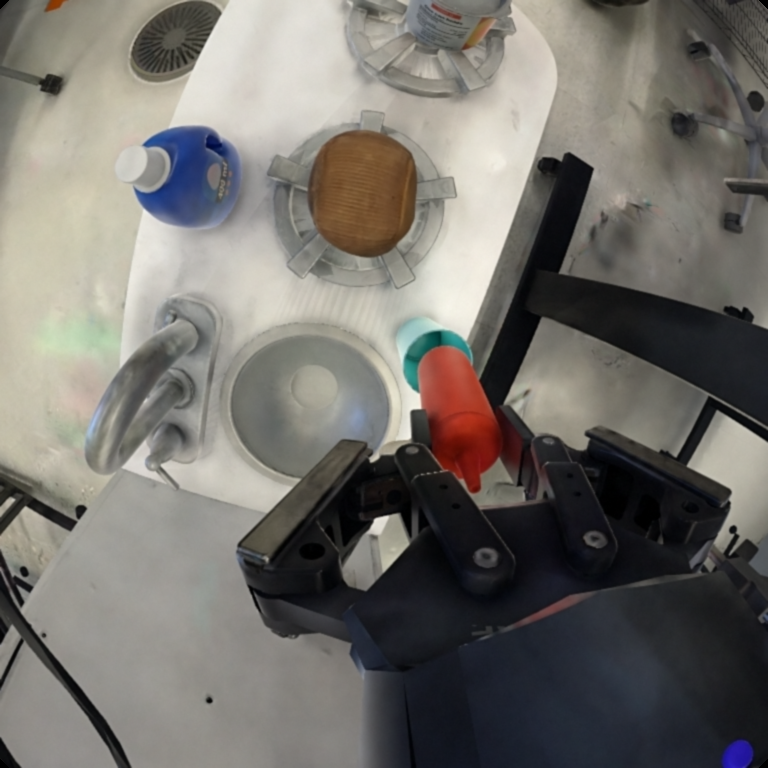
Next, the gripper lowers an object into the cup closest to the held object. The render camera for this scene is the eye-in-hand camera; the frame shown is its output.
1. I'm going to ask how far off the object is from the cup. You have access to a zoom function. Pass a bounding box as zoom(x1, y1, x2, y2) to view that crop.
zoom(370, 310, 590, 530)
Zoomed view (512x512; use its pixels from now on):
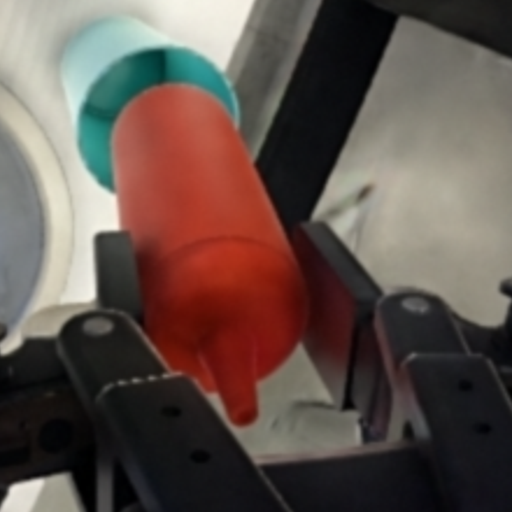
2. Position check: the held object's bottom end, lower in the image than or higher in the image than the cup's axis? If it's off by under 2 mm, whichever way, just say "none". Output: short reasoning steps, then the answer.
Leading end at [173, 140], cup at [159, 127]
Gap along the axis ≈ 14.1 mm
Pushed straight in, it lands at [160, 124]
Its miss has a component of 3.1 px toward the top of the picture
Scale that way ≈ 3.28 px/mm
Offset = 3.1 / 3.28 = 0.9 mm
Answer: none
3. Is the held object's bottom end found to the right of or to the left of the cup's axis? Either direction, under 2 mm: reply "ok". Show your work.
Leading end at [173, 140], cup at [159, 127]
Gap along the axis ≈ 14.1 mm
Pushed straight in, it lands at [160, 124]
Its miss has a component of 1.0 px to the right
Scale that way ≈ 3.34 px/mm
Offset = 1.0 / 3.34 = 0.3 mm
Answer: ok
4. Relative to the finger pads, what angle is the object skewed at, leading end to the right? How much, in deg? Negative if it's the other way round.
1
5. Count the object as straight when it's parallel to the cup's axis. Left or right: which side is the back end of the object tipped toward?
Left
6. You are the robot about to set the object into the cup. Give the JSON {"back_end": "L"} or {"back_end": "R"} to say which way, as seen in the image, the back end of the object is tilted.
{"back_end": "L"}
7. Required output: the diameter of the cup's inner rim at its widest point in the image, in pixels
161
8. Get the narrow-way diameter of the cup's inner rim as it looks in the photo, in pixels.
147
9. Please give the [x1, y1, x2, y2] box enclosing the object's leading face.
[111, 81, 234, 196]
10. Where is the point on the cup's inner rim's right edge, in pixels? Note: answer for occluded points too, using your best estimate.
[236, 125]
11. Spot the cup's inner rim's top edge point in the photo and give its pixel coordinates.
[163, 48]
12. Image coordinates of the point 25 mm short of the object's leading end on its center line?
[184, 180]
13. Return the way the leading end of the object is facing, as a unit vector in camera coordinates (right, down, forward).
[0.04, -0.43, 0.90]
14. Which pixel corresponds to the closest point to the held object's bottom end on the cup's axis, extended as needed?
[172, 143]
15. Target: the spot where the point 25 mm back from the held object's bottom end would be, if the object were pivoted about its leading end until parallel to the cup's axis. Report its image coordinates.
[199, 174]
